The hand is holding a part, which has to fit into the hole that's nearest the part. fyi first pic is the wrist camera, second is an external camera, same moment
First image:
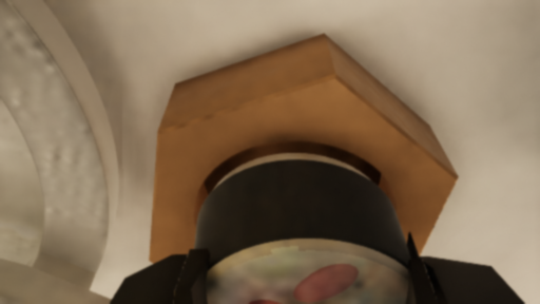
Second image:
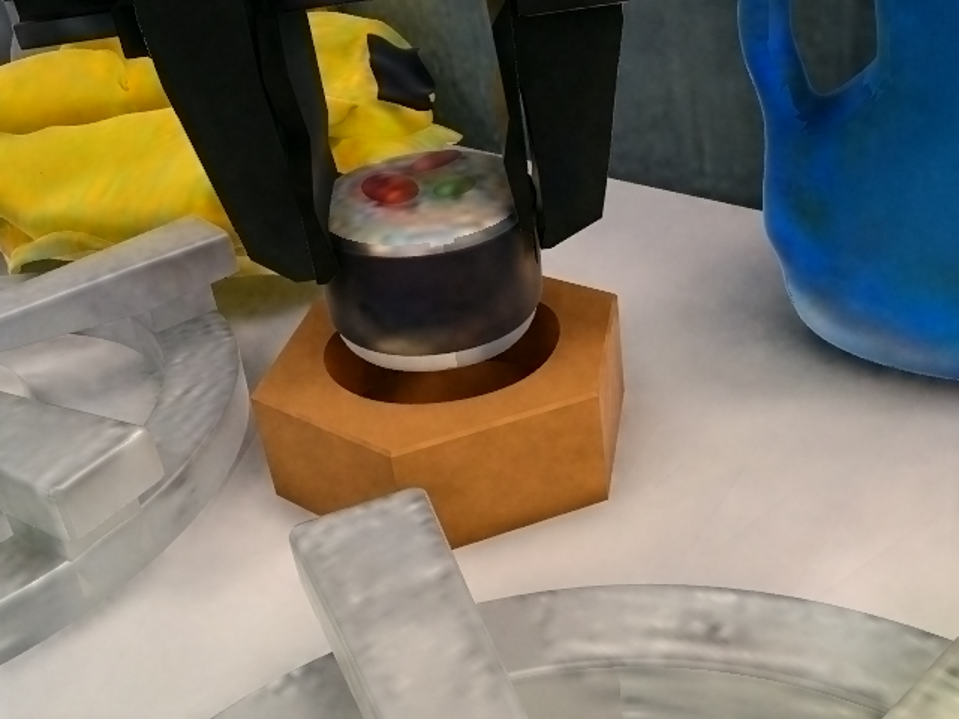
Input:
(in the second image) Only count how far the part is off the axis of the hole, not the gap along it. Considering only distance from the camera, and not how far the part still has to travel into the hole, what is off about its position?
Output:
It is too far from the camera
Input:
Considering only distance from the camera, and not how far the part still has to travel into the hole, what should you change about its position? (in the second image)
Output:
Move it closer to the camera
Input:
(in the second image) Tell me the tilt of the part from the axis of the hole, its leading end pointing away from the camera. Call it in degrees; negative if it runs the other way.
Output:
4
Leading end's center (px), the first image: [293, 215]
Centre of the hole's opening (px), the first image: [294, 223]
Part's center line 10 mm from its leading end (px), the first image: [297, 258]
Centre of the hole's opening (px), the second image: [440, 341]
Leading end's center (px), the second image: [437, 322]
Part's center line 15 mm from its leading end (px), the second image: [424, 239]
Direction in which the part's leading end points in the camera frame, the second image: [0.12, 0.83, 0.55]
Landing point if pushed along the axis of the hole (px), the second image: [439, 331]
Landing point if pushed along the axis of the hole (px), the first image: [293, 209]
